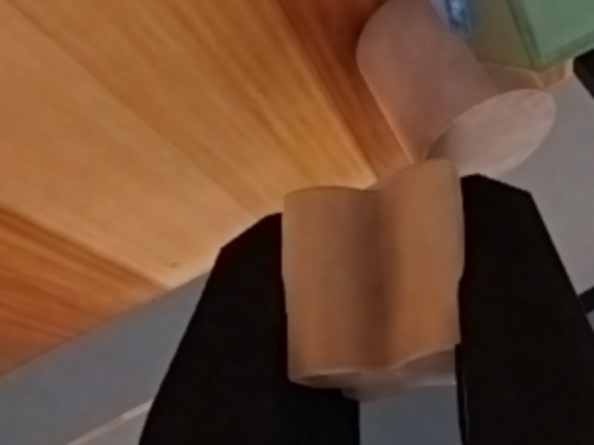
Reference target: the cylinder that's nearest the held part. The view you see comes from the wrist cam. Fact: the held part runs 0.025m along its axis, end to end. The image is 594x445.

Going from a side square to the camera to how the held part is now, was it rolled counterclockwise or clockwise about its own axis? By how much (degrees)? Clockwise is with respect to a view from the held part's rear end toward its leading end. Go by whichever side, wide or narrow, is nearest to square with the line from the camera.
Counterclockwise, 18°
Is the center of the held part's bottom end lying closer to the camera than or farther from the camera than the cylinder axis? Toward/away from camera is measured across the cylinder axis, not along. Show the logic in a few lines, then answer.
Leading end at (393, 209), cylinder at (490, 146)
Gap along the axis ≈ 10.7 mm
Pushed straight on, it lands at (365, 156)
Its miss has a component of 53.7 px closer to the camera
Scale that way ≈ 2.94 px/mm
Offset = 53.7 / 2.94 = 18.3 mm
So: Closer
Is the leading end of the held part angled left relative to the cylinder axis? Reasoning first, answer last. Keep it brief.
Leading end at (393, 209)
20 mm back along its center line: (403, 340)
If it were straight, that would be at (452, 324)
The difference has a component of 50.5 px left
At about 7.34 px/mm, that's 50.5 / 7.34 = 6.9 mm
Its rear end leans asin(6.9 / 20) = 20° that way, so its leading end points right
So: No
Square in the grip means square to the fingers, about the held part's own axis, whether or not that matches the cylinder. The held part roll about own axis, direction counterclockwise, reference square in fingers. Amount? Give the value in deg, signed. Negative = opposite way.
0
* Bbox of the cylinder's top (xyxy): [420, 89, 556, 194]
